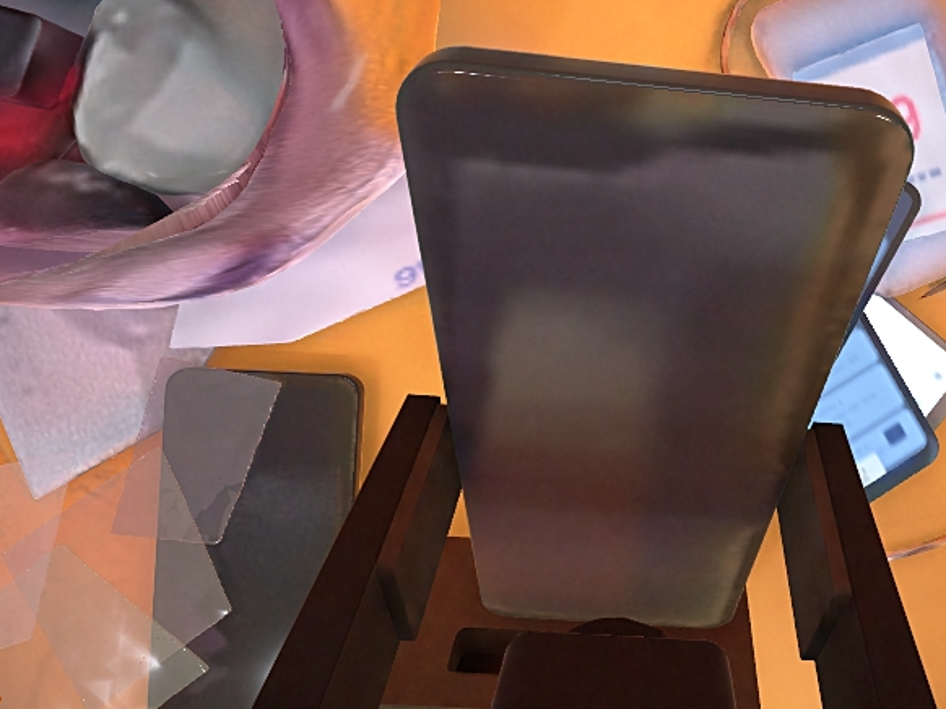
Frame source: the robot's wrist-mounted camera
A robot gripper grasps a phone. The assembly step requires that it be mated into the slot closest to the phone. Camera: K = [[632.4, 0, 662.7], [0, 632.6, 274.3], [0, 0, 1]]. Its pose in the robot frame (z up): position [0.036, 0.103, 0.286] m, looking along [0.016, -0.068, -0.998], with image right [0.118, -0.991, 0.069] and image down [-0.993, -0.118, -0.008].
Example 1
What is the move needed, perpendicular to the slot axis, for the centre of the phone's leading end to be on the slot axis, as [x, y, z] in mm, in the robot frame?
[-1.1, 8.8, 1.3]

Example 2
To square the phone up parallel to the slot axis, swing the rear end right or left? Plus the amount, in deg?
0.5° right

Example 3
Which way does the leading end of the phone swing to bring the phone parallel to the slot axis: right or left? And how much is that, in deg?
0.5° left
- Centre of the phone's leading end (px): [608, 609]

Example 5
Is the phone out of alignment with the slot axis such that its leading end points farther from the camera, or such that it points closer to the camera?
Farther

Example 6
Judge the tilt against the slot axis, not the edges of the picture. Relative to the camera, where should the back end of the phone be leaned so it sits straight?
Away from the camera

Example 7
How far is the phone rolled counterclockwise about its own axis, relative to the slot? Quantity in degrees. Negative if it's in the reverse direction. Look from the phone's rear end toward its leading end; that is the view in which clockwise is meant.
-0.5

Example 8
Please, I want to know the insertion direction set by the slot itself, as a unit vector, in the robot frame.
[-0.83, -0.02, -0.55]
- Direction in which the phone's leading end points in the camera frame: [-0.10, 0.77, 0.63]
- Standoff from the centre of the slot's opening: 24.9 mm

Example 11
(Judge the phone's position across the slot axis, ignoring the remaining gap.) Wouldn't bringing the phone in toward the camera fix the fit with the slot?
Yes

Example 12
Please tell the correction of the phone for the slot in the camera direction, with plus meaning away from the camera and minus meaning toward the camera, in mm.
-1.7 mm
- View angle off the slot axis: 26.0°
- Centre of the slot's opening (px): [575, 654]
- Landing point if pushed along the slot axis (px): [603, 651]

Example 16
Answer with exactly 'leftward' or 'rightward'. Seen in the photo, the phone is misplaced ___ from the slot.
rightward
